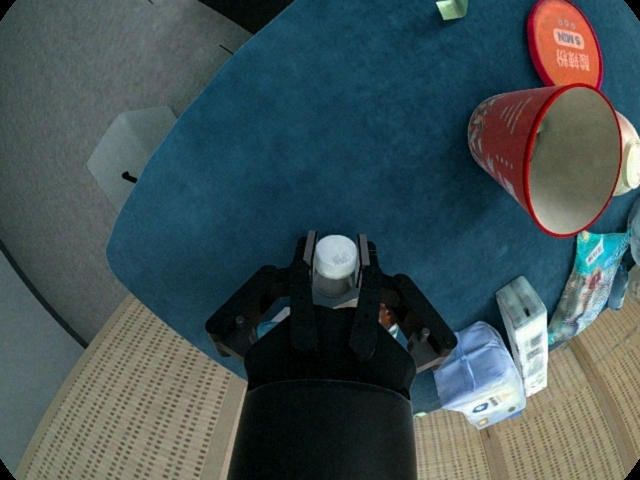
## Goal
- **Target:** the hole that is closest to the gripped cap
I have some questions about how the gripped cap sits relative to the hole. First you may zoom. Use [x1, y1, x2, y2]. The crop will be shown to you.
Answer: [290, 230, 390, 330]
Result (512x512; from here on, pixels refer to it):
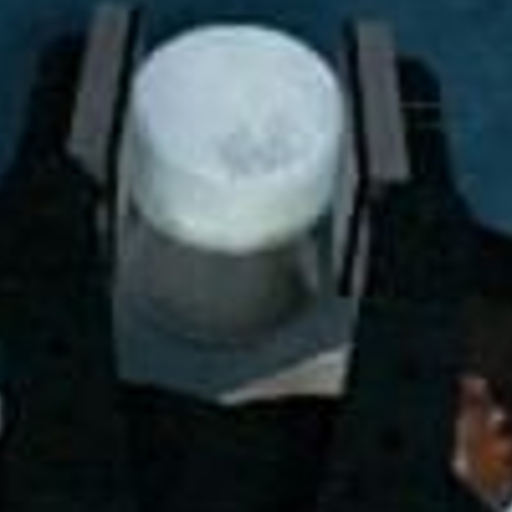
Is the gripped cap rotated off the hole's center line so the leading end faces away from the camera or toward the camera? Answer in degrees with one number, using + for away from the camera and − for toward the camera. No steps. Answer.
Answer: 3
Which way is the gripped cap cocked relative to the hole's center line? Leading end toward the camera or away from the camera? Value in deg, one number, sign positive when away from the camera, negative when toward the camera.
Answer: 3
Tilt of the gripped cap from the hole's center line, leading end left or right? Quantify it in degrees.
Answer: right, 1 degree
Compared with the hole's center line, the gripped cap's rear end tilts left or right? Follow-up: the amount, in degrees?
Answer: left, 1 degree
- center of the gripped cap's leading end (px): [231, 171]
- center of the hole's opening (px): [221, 262]
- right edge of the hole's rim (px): [319, 272]
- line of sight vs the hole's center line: 39 degrees
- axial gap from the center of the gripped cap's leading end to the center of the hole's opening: 21.9 mm
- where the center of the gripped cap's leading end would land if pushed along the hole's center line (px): [221, 263]
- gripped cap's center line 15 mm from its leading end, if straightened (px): [239, 99]
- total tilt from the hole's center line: 3 degrees
